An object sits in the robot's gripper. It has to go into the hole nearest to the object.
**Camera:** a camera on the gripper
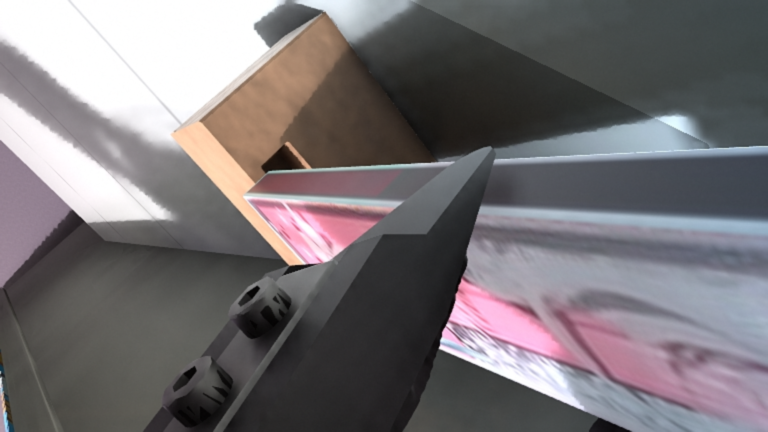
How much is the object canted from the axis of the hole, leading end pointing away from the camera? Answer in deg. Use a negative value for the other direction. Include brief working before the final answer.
If it were straight, the object would be seen about 25° from end-on
It's seen about 21° from end-on
Its rear end leans 25 - 21 = 4° toward the camera, so its leading end points away from the camera
=> 4

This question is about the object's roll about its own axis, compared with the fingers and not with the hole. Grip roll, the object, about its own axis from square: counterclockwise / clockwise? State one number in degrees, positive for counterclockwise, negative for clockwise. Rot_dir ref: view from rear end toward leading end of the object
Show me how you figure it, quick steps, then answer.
Across its leading end, its midline runs from (294, 254) to (320, 228)
Square in the fingers, that would run from (294, 254) to (320, 228)
So it's rolled about 0°
=> 0

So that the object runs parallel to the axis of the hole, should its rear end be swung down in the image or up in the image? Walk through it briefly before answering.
Leading end at (307, 241)
50 mm back along its center line: (378, 257)
If it were straight, that would be at (393, 245)
The difference has a component of 11.7 px down in the image
At about 4.08 px/mm, that's 11.7 / 4.08 = 2.9 mm
Its rear end leans asin(2.9 / 50) = 3° that way, so its leading end points up in the image
=> Up

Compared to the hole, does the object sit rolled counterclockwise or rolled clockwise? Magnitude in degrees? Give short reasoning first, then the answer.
Across its leading end, its midline runs from (294, 254) to (320, 228)
Matched to the hole, that would run from (294, 254) to (320, 228)
So it's rolled about 0°
=> 0°

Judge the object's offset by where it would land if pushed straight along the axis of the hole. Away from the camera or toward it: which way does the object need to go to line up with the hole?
away

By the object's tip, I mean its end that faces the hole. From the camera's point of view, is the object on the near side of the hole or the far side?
The near side.

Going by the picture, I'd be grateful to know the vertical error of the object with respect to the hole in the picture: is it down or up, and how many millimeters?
Down, 9.5 mm

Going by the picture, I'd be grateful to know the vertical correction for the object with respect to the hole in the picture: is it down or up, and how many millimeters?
Up, 9.5 mm
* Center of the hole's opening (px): (323, 211)
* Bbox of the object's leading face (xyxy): [241, 169, 367, 308]
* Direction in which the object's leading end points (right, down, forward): [-0.45, -0.05, 0.89]
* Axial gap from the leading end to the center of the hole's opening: 7.0 mm
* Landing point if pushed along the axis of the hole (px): (298, 241)
